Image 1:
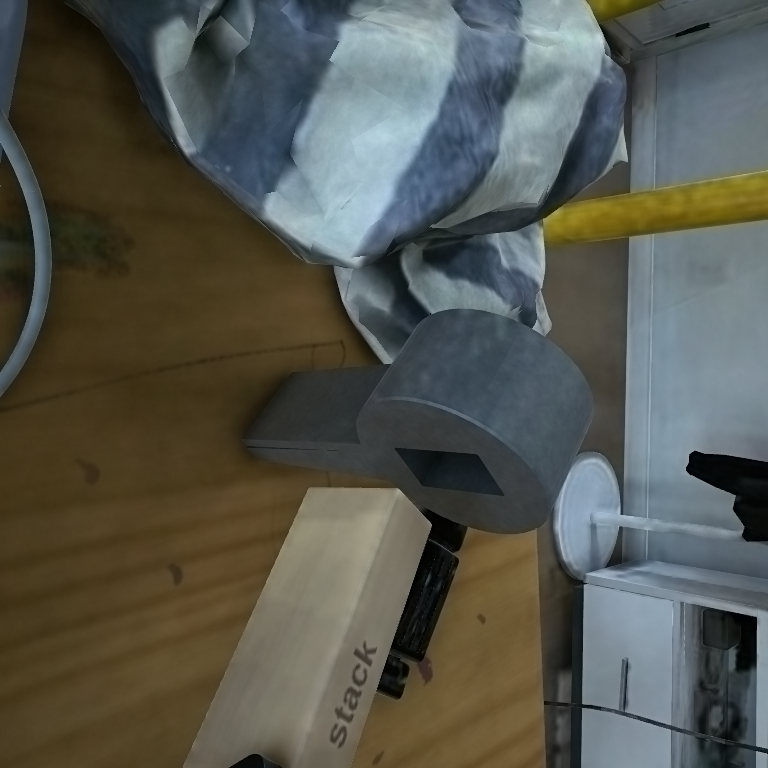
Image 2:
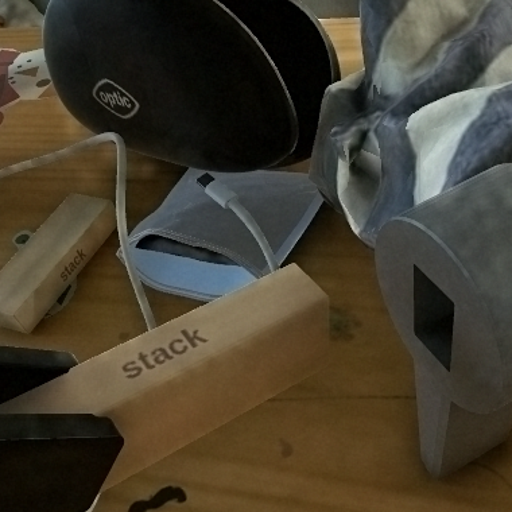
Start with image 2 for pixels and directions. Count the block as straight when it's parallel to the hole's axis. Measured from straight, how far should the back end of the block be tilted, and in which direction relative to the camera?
9.0°, away from the camera
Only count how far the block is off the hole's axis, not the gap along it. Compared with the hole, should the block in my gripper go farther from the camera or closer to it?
It should go closer to the camera.
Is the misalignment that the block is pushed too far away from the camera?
Yes
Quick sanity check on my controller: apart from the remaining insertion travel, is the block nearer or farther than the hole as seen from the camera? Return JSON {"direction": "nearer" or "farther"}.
{"direction": "farther"}
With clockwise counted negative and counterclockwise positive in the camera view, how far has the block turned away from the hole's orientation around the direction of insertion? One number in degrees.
-1.6°
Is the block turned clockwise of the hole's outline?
Yes.
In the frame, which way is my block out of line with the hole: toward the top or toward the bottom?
top
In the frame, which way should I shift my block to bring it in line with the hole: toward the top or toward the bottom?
bottom
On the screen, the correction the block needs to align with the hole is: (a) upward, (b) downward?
(b) downward
